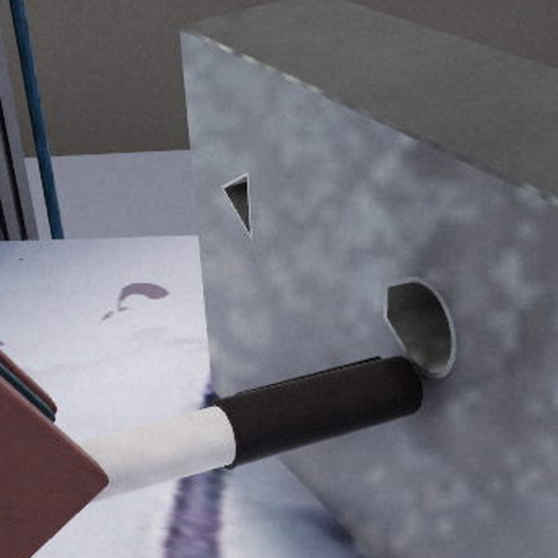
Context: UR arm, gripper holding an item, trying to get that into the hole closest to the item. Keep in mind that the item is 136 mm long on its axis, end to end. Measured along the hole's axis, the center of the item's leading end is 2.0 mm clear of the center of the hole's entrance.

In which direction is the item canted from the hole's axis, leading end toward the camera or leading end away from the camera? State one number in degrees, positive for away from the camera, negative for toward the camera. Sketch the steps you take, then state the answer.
Leading end at (403, 381)
50 mm back along its center line: (122, 458)
If it were straight, that would be at (123, 481)
The difference has a component of 5.2 px toward the camera
At about 1.54 px/mm, that's 5.2 / 1.54 = 3.4 mm
Its tail end leans asin(3.4 / 50) = 4° that way, so its leading end points away from the camera
Answer: 4
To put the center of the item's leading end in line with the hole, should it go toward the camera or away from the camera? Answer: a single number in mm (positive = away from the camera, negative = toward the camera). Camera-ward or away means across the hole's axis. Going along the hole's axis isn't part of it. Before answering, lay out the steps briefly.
Leading end at (403, 381), hole at (418, 324)
Gap along the axis ≈ 2.0 mm
Pushed straight in, it lands at (414, 377)
Its miss has a component of 22.2 px away from the camera
Scale that way ≈ 3.27 px/mm
Offset = 22.2 / 3.27 = 6.8 mm
Answer: -6.8
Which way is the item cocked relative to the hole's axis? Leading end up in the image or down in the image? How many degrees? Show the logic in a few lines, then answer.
Leading end at (403, 381)
50 mm back along its center line: (122, 458)
If it were straight, that would be at (123, 481)
The difference has a component of 22.7 px up in the image
At about 6.65 px/mm, that's 22.7 / 6.65 = 3.4 mm
Its tail end leans asin(3.4 / 50) = 4° that way, so its leading end points down in the image
Answer: Down, 4°
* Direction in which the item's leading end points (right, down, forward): [0.92, -0.24, 0.31]
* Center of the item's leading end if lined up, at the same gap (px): (407, 327)
